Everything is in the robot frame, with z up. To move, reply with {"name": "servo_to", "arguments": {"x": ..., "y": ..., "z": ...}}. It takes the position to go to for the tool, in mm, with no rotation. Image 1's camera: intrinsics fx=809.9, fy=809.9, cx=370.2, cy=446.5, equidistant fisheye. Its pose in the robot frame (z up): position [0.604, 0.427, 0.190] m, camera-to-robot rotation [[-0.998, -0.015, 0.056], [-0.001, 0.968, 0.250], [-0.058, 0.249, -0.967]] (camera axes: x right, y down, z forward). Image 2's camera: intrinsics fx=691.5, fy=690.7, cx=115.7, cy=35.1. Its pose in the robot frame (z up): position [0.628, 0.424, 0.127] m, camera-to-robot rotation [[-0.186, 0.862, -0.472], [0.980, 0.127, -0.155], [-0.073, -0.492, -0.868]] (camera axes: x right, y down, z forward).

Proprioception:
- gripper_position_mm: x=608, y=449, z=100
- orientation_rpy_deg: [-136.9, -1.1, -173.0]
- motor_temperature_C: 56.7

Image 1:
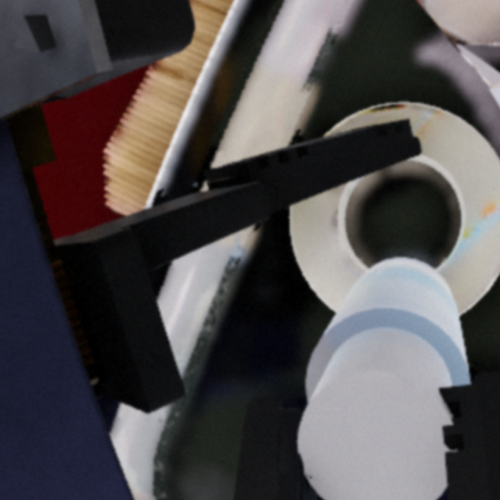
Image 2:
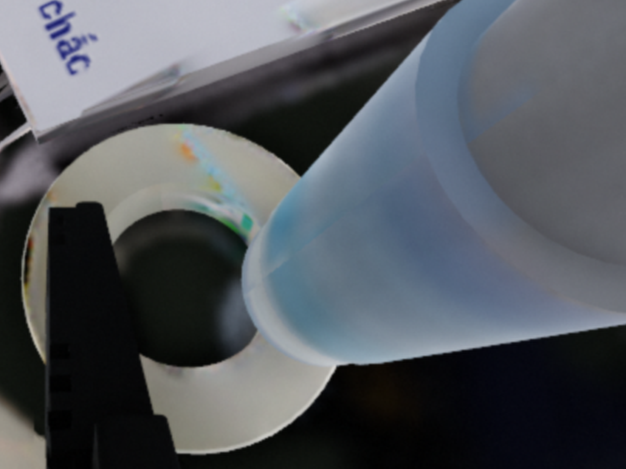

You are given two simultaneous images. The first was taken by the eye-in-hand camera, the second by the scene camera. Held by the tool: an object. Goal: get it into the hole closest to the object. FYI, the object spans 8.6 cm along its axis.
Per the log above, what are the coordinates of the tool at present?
x=608, y=449, z=100

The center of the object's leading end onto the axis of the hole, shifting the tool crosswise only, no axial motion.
{"name": "servo_to", "arguments": {"x": 609, "y": 430, "z": 100}}
